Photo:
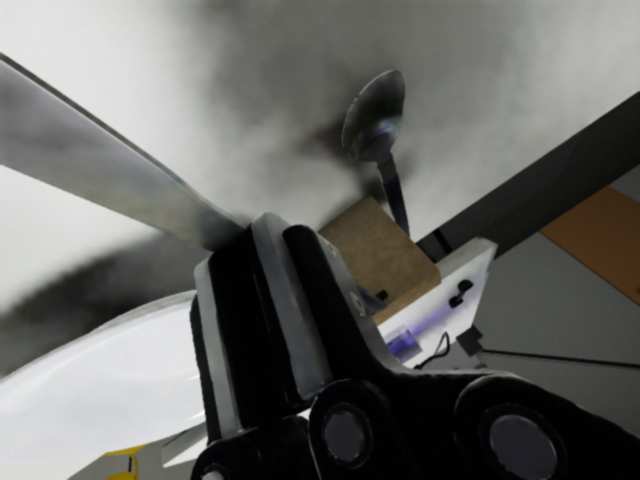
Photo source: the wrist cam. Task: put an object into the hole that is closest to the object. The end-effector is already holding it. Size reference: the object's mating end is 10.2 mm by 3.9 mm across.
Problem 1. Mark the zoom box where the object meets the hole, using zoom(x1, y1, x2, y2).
zoom(330, 270, 430, 370)
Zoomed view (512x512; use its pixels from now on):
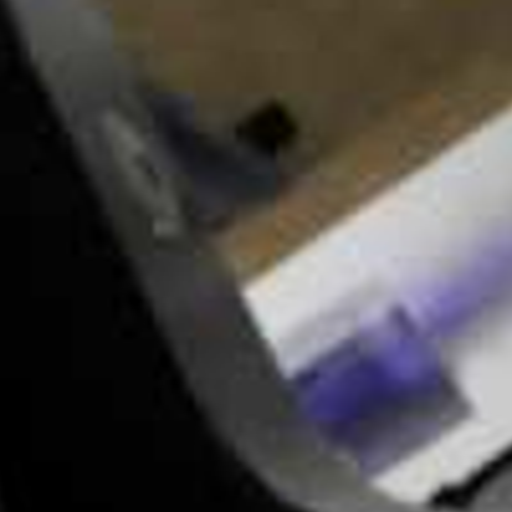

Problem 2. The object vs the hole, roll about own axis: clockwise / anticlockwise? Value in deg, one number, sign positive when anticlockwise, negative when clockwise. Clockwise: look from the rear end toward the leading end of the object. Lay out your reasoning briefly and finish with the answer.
Across its leading end, its midline runs from (249, 180) to (261, 211)
Matched to the hole, that would run from (246, 182) to (264, 209)
So it's rolled about 15° clockwise
Answer: -15

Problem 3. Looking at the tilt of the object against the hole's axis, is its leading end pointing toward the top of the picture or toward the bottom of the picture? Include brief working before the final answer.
Leading end at (255, 195)
20 mm back along its center line: (197, 169)
If it were straight, that would be at (210, 153)
The difference has a component of 14.3 px toward the bottom of the picture
At about 9.68 px/mm, that's 14.3 / 9.68 = 1.5 mm
Its rear end leans asin(1.5 / 20) = 4° that way, so its leading end points toward the top of the picture
Answer: up

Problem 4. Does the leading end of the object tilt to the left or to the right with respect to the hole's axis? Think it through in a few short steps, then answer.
Leading end at (255, 195)
20 mm back along its center line: (197, 169)
If it were straight, that would be at (210, 153)
The difference has a component of 14.4 px to the left
At about 9.58 px/mm, that's 14.4 / 9.58 = 1.5 mm
Its rear end leans asin(1.5 / 20) = 4° that way, so its leading end points to the right
Answer: right

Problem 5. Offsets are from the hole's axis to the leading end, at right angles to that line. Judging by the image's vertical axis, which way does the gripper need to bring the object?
Up

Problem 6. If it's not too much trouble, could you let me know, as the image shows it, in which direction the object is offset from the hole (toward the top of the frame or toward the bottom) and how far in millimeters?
Toward the bottom of the frame, 6.1 mm

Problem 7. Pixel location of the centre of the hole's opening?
(249, 144)

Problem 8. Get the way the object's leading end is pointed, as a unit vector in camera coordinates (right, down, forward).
[0.48, 0.34, 0.81]

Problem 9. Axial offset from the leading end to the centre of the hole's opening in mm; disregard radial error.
0.4 mm

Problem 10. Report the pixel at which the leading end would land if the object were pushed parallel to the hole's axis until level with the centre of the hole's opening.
(256, 196)

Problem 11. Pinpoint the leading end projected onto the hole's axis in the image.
(248, 143)

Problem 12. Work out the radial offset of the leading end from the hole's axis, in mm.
6.1
